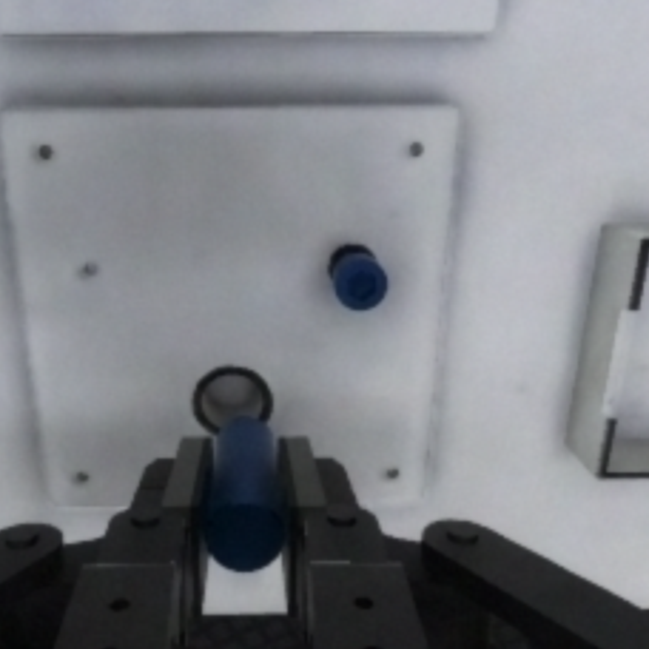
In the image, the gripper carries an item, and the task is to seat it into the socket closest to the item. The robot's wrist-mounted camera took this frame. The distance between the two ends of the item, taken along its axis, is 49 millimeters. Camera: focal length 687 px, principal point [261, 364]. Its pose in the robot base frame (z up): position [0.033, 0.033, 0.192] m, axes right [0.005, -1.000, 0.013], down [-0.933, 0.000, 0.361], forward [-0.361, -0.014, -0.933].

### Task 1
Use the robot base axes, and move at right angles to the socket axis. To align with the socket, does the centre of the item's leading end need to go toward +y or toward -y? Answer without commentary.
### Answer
+y

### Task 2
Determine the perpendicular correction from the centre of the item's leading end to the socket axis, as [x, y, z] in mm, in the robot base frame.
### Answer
[5.4, 3.8, 0.0]

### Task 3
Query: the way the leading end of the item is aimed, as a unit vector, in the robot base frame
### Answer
[-0.11, 0.01, -0.99]

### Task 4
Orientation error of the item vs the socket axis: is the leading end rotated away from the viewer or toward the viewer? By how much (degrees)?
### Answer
6 degrees away

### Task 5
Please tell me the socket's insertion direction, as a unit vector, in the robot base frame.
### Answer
[0.00, 0.00, -1.00]

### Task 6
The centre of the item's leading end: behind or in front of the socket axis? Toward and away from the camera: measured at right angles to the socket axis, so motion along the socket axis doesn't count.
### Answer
Behind

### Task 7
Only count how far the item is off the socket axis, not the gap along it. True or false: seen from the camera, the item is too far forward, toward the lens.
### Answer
False

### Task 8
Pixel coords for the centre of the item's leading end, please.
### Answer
[245, 444]

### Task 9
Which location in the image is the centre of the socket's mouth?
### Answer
[232, 403]

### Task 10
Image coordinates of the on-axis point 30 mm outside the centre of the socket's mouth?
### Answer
[228, 455]

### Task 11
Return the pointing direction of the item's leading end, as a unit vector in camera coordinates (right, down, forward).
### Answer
[-0.02, -0.26, 0.97]

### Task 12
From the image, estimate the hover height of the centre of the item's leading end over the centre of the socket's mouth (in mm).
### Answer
13.8

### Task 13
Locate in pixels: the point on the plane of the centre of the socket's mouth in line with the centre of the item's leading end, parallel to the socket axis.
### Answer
[246, 420]
